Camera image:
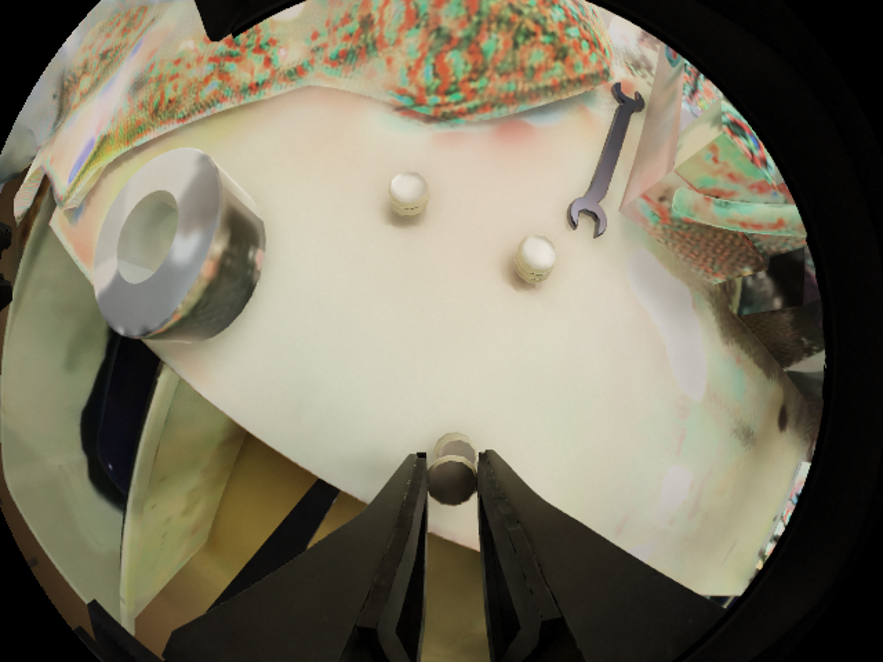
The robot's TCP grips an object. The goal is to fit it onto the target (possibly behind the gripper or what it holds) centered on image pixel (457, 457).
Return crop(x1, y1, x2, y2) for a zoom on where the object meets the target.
crop(370, 400, 510, 540)
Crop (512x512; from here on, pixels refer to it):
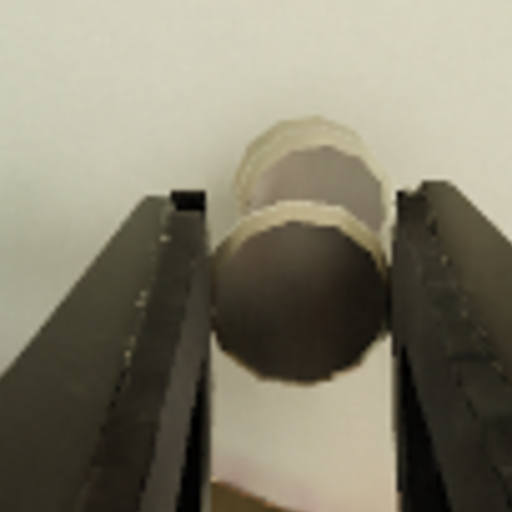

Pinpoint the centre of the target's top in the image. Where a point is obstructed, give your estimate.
[317, 211]

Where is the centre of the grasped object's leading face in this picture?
[299, 288]

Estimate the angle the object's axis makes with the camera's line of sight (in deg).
15

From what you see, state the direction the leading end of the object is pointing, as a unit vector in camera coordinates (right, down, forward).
[0.02, 0.19, 0.98]

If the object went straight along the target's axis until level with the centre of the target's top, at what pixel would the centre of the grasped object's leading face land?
[279, 214]

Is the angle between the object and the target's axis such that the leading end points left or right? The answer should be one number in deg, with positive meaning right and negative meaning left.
3

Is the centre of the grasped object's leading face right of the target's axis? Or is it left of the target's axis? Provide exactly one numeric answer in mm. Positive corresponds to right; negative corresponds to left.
-4

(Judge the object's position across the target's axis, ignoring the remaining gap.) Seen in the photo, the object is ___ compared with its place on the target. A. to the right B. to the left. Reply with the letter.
B
